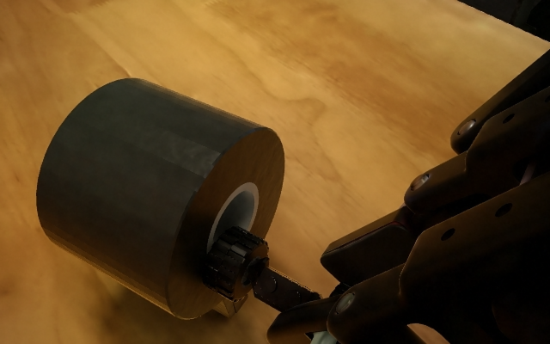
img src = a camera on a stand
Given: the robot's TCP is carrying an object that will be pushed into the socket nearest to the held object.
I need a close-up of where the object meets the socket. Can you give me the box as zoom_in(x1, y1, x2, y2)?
zoom_in(150, 130, 350, 330)
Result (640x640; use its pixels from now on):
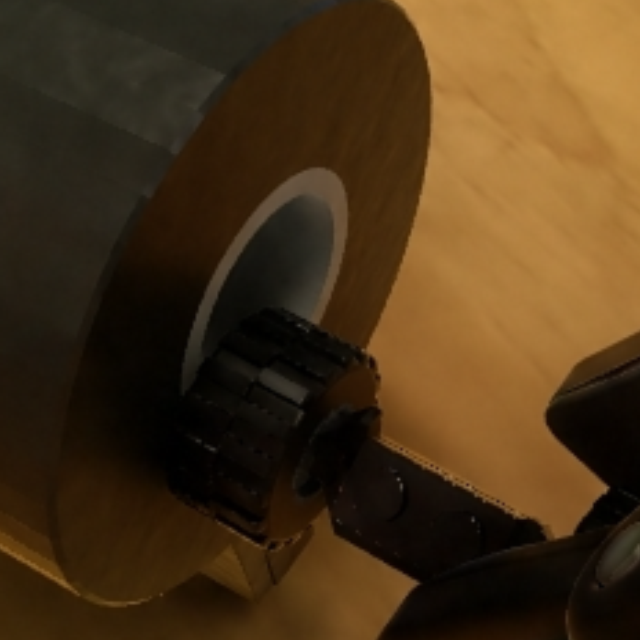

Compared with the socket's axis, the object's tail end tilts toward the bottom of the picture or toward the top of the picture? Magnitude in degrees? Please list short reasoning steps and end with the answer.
Leading end at (227, 400)
30 mm back along its center line: (494, 548)
If it were straight, that would be at (499, 540)
The difference has a component of 9.0 px toward the bottom of the picture
At about 11.26 px/mm, that's 9.0 / 11.26 = 0.8 mm
Its tail end leans asin(0.8 / 30) = 2° that way, so its leading end points toward the top of the picture
So: 2° down

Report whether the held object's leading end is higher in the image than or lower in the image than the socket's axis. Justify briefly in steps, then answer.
Leading end at (227, 400), socket at (269, 303)
Gap along the axis ≈ 1.3 mm
Pushed straight in, it lands at (216, 394)
Its miss has a component of 105.2 px toward the bottom of the picture
Scale that way ≈ 10.27 px/mm
Offset = 105.2 / 10.27 = 10.2 mm
So: lower
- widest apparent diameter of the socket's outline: 241 px
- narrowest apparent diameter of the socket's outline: 94 px
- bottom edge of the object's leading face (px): (175, 497)
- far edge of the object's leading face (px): (265, 416)
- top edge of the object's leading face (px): (278, 306)
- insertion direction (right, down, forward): [-0.86, -0.36, 0.36]
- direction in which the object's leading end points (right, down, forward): [-0.84, -0.38, 0.39]
